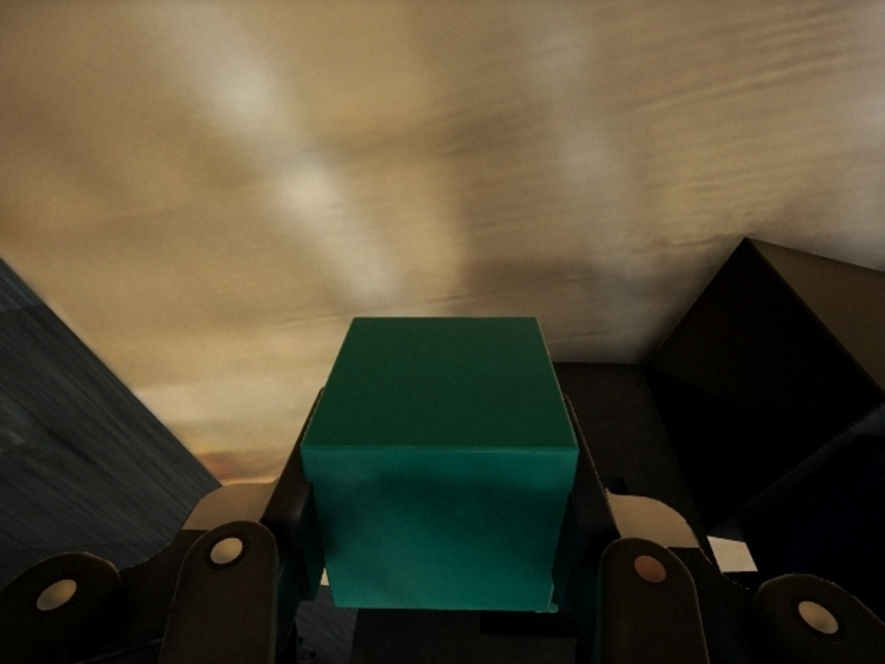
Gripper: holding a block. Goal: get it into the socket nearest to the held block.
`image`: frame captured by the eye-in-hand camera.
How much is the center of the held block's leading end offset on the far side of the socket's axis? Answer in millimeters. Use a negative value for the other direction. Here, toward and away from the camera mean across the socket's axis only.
-12.9

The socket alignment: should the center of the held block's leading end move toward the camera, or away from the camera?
away

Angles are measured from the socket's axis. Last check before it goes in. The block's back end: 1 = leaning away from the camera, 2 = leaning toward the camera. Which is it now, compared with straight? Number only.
1

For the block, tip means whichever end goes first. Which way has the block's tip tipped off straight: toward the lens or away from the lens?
Toward the lens, by 11°.

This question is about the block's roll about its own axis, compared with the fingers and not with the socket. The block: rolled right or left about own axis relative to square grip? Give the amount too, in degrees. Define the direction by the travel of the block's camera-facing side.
0°

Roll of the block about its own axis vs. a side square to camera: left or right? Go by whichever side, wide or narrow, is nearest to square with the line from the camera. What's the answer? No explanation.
left

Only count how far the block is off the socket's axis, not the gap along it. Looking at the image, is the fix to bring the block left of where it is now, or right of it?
The fix is to bring it right.

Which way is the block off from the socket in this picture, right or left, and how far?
Left, 30.4 mm

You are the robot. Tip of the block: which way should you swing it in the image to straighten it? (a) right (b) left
b

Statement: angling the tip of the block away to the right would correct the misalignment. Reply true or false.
false

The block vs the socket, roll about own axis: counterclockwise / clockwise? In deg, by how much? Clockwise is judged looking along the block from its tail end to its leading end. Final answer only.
counterclockwise, 1°
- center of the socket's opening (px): (561, 545)
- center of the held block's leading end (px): (446, 522)
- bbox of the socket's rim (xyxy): [477, 471, 672, 642]
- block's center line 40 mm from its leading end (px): (444, 391)

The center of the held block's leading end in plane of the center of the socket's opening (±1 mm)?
no
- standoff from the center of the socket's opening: 23.2 mm
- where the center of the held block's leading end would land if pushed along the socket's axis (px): (447, 561)
